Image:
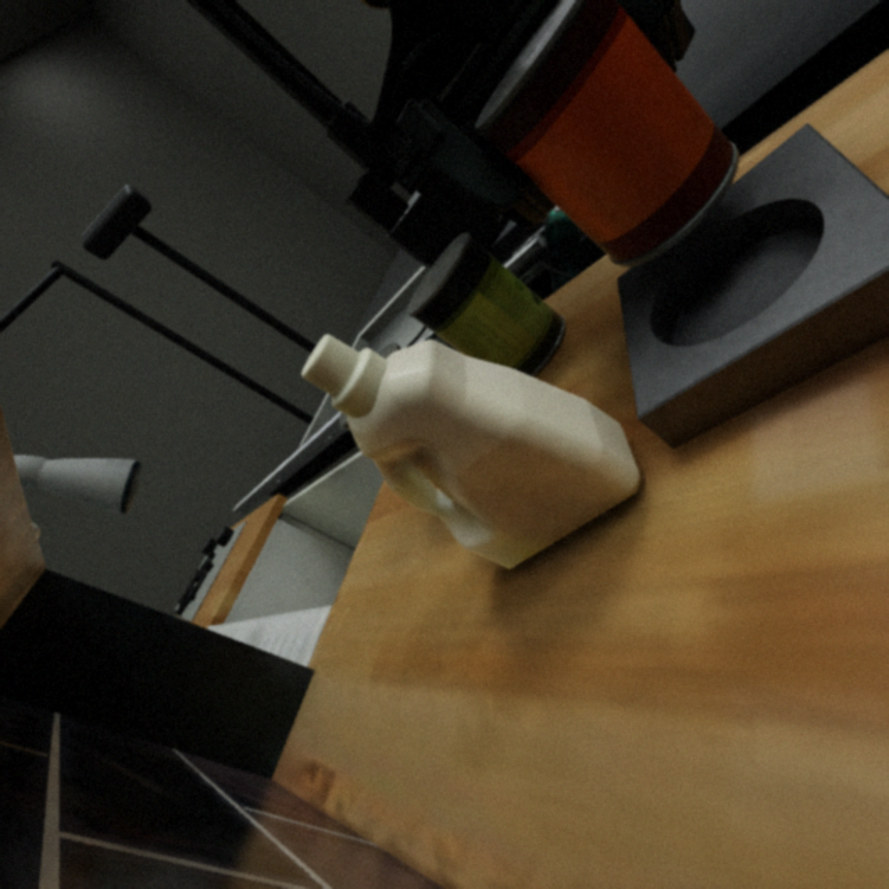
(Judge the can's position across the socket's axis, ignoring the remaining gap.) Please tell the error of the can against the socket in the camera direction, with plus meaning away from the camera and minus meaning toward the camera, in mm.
+30.5 mm
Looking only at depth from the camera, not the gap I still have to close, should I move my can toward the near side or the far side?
Toward the near side.
